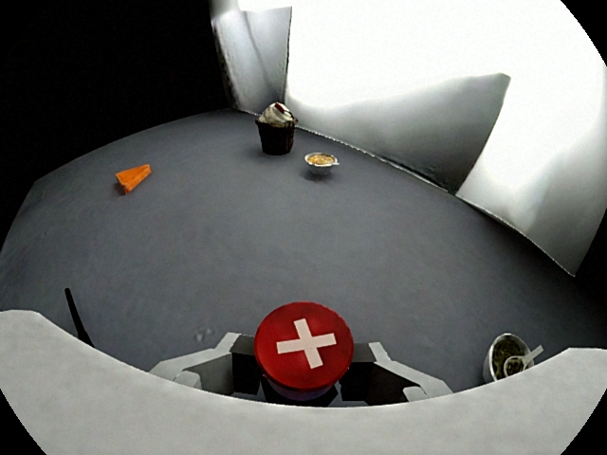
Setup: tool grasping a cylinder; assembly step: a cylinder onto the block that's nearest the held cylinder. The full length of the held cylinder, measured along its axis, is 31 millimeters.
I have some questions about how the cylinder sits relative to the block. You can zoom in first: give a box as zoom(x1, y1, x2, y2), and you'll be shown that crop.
zoom(210, 280, 380, 450)
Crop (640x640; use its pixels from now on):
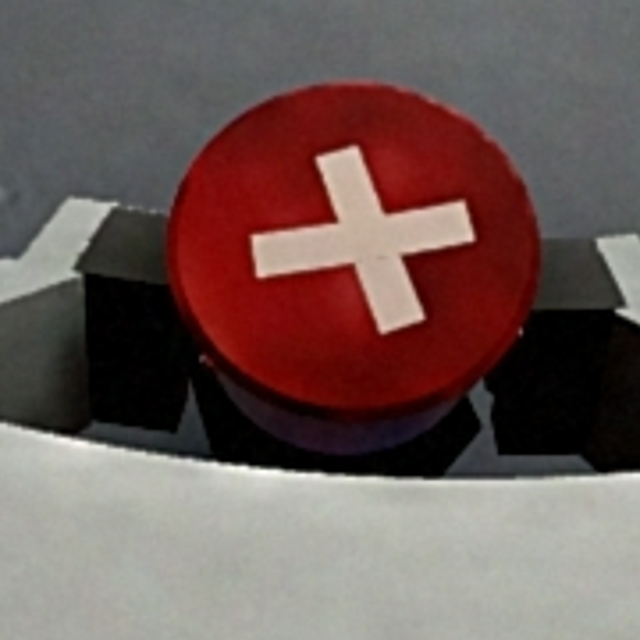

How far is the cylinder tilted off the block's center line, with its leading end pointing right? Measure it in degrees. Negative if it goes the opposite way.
0

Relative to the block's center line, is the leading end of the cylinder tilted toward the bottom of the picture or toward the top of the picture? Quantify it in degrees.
2° up

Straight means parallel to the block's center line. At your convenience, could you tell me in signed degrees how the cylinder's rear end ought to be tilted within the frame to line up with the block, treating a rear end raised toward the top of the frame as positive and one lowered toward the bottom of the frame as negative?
+2°

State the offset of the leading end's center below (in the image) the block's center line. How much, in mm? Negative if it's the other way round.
-9.1

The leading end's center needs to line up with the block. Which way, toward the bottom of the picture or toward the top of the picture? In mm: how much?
9.1 mm down
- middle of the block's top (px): (334, 404)
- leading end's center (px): (345, 324)
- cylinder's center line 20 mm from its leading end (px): (350, 274)
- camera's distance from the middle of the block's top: 10.4 cm

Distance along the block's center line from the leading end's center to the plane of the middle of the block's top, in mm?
Can't tell exactly when looking along the axis: roughly 0 to 10 mm. A side view would help.
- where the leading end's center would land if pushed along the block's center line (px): (344, 329)
